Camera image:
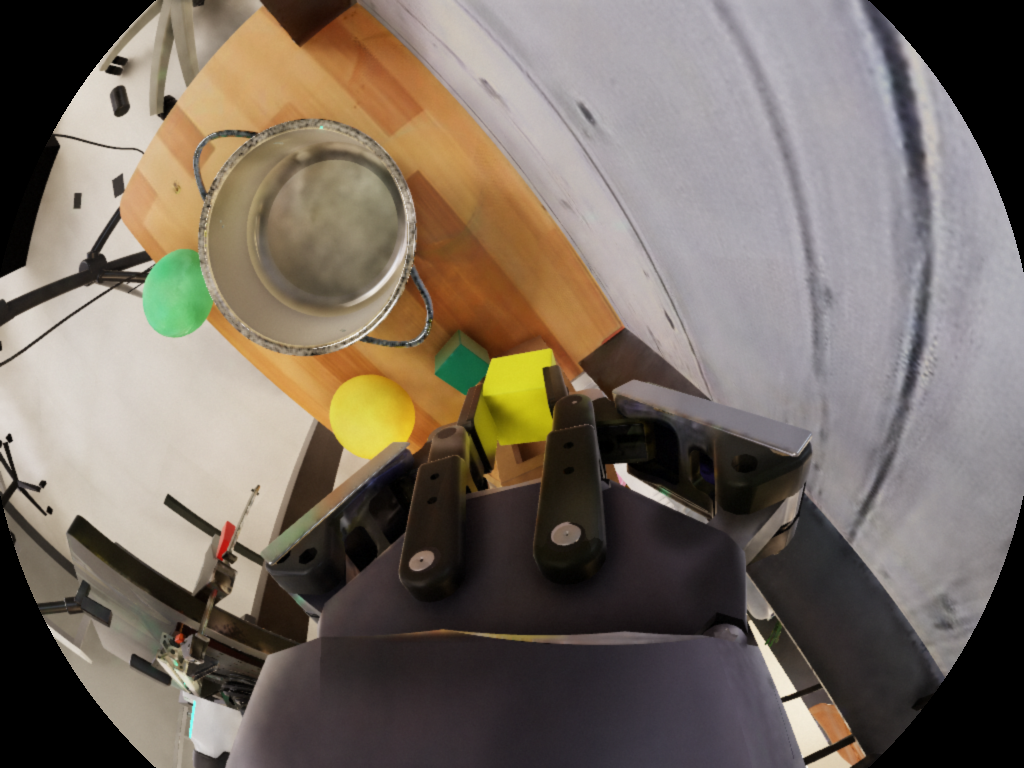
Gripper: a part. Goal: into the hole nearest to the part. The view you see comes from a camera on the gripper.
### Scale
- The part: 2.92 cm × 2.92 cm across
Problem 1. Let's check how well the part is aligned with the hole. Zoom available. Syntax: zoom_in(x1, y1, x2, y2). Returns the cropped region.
zoom_in(480, 370, 680, 570)
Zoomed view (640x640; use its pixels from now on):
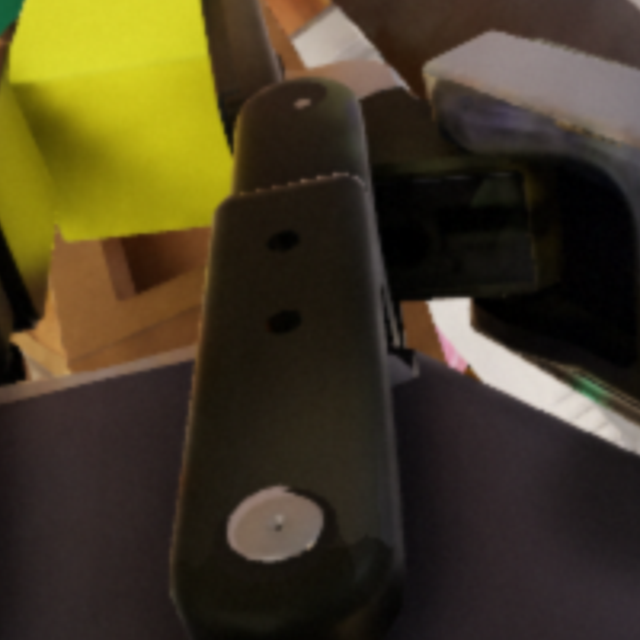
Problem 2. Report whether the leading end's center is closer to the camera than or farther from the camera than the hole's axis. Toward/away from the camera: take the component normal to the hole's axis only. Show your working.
Leading end at [171, 163], hole at [192, 190]
Gap along the axis ≈ 18.5 mm
Pushed straight in, it lands at [214, 245]
Its miss has a component of 58.9 px closer to the camera
Scale that way ≈ 4.08 px/mm
Offset = 58.9 / 4.08 = 14.4 mm
=> Closer
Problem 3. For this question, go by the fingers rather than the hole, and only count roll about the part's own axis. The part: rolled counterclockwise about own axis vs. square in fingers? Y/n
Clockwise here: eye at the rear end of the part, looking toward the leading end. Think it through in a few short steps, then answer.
Across its leading end, its midline runs from [77, 175] to [269, 150]
Square in the fingers, that would run from [76, 187] to [268, 139]
So it's rolled about 10° clockwise
=> No
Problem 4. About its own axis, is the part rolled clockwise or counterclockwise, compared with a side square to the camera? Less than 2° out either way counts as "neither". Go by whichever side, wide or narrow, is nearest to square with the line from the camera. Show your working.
Across its leading end, its midline runs from [77, 175] to [269, 150]
Square to the camera, that would run from [77, 194] to [266, 132]
So it's rolled about 16° clockwise
=> Clockwise
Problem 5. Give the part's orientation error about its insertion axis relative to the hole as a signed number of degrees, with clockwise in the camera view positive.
18°
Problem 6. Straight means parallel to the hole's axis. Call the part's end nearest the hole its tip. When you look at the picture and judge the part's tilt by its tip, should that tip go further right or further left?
The tip should go further right.
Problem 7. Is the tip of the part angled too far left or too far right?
Too far left
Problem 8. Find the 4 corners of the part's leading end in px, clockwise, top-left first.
[90, 113], [270, 87], [268, 222], [63, 245]
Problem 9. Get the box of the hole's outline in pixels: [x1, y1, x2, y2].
[81, 90, 321, 303]
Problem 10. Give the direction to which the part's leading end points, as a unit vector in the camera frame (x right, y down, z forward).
[0.27, 0.79, 0.55]
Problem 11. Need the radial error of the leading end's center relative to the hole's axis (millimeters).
14.5
